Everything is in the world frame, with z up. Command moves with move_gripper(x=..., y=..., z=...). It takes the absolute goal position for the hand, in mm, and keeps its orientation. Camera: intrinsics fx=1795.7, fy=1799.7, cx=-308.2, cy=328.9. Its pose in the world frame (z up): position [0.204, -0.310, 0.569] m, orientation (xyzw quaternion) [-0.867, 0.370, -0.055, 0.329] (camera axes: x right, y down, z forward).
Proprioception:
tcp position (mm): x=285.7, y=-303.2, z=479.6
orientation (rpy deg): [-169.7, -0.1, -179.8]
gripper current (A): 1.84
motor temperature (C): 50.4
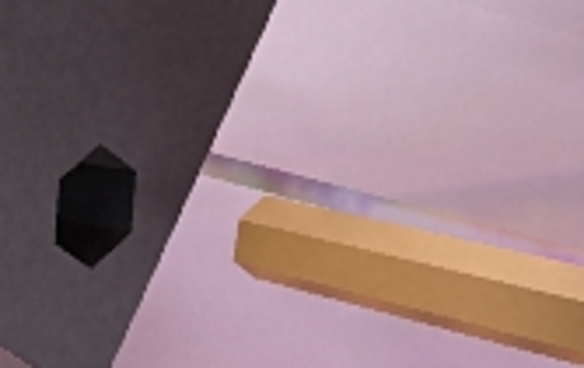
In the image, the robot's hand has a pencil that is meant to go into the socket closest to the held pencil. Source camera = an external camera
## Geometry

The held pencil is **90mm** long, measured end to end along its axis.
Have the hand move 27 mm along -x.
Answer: move_gripper(x=258.7, y=-303.2, z=479.6)

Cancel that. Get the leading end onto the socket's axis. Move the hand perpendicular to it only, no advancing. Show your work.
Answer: Now at x=285.7, y=-303.2, z=479.6
Move by x=-4.3, y=1.8, z=3.6
x: 285.7 - 4.3 = 281.4
y: -303.2 + 1.8 = -301.4
z: 479.6 + 3.6 = 483.2
Answer: move_gripper(x=281.4, y=-301.4, z=483.2)
